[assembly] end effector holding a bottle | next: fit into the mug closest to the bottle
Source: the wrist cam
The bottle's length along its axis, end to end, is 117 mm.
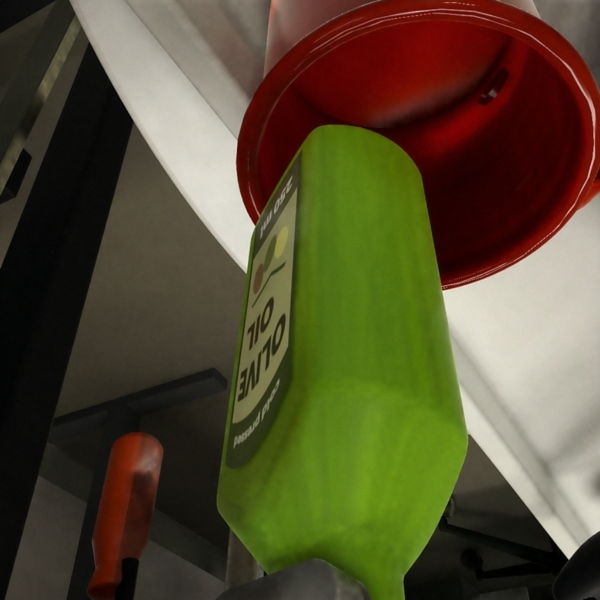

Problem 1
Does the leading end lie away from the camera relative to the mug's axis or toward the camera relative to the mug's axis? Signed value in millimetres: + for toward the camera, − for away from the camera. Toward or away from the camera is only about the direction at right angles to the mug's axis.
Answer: +4.8
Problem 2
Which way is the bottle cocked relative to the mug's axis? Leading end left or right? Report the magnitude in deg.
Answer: 0°
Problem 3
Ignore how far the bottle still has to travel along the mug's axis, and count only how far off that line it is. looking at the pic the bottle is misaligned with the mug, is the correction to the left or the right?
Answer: to the right
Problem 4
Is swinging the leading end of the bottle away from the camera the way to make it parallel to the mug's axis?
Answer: no
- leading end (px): (332, 205)
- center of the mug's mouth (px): (414, 176)
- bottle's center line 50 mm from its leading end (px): (334, 355)
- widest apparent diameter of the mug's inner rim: 336 px
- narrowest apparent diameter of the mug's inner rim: 259 px
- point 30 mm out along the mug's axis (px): (427, 261)
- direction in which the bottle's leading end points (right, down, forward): [0.03, -0.66, 0.75]
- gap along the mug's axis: 13.1 mm
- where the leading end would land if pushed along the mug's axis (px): (331, 171)
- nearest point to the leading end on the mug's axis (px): (419, 211)
